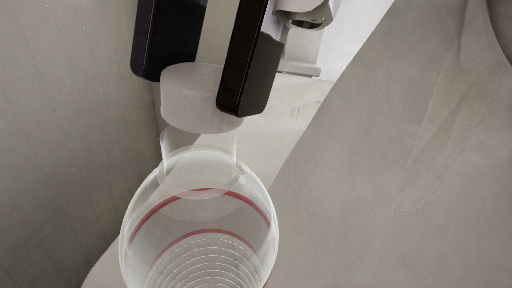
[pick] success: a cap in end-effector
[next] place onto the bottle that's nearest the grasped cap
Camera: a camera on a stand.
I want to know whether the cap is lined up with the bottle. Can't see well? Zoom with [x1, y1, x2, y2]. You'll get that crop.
[130, 70, 300, 240]
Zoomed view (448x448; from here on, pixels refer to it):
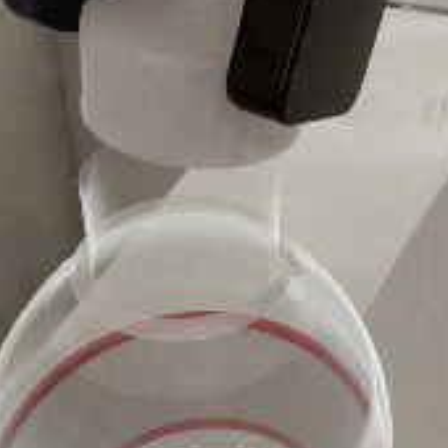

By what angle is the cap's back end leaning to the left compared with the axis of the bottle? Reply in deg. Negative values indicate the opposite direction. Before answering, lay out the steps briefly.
Bottom at (195, 111)
10 mm back along its center line: (200, 37)
If it were straight, that would be at (193, 36)
The difference has a component of 7.3 px to the right
At about 8.48 px/mm, that's 7.3 / 8.48 = 0.9 mm
Its back end leans asin(0.9 / 10) = 5° that way, so its bottom points to the left
So: -5

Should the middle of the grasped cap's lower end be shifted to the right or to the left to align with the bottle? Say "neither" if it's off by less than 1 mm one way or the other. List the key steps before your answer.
Bottom at (195, 111), bottle at (187, 253)
Gap along the axis ≈ 16.6 mm
Pushed straight on, it lands at (198, 216)
Its miss has a component of 12.7 px to the right
Scale that way ≈ 7.43 px/mm
Offset = 12.7 / 7.43 = 1.7 mm
So: left

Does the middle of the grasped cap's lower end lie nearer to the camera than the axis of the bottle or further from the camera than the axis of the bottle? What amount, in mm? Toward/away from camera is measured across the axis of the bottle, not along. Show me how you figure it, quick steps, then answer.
Bottom at (195, 111), bottle at (187, 253)
Gap along the axis ≈ 16.6 mm
Pushed straight on, it lands at (198, 216)
Its miss has a component of 36.2 px further from the camera
Scale that way ≈ 4.36 px/mm
Offset = 36.2 / 4.36 = 8.3 mm
So: 8.3 mm further

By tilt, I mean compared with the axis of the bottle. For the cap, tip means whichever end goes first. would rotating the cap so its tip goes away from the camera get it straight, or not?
no

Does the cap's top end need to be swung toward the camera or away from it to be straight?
The top end needs to be swung away from the camera.

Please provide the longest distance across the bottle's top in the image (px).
226

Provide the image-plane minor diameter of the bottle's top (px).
138

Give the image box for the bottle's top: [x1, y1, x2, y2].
[70, 193, 295, 332]

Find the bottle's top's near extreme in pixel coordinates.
(189, 332)

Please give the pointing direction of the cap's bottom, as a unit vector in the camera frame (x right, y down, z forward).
[-0.18, 0.82, 0.55]
